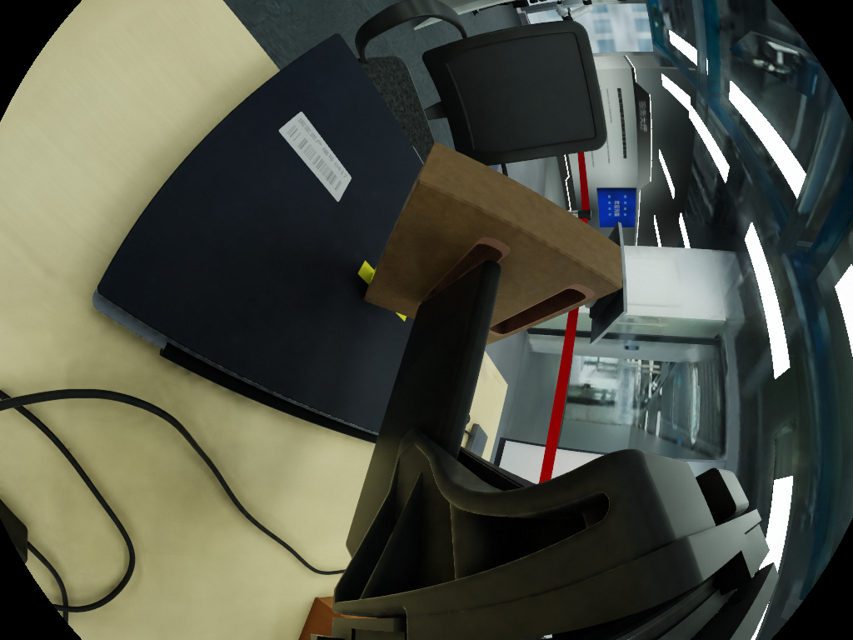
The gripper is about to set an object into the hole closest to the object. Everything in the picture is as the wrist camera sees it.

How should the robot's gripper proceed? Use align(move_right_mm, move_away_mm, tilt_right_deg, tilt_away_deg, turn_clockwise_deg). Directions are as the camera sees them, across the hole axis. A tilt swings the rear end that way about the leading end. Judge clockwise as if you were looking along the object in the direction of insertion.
align(-0.3, -3.0, 1, 0, -5)
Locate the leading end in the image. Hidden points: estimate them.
(454, 286)
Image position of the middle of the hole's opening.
(454, 282)
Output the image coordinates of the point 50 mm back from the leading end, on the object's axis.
(429, 373)
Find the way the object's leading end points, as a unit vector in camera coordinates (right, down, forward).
[0.27, -0.90, 0.35]
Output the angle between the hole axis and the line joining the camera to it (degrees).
62°
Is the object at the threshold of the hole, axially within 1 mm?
yes
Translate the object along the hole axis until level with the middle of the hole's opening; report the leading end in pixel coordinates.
(454, 285)
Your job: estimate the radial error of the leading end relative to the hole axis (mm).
3.0 mm
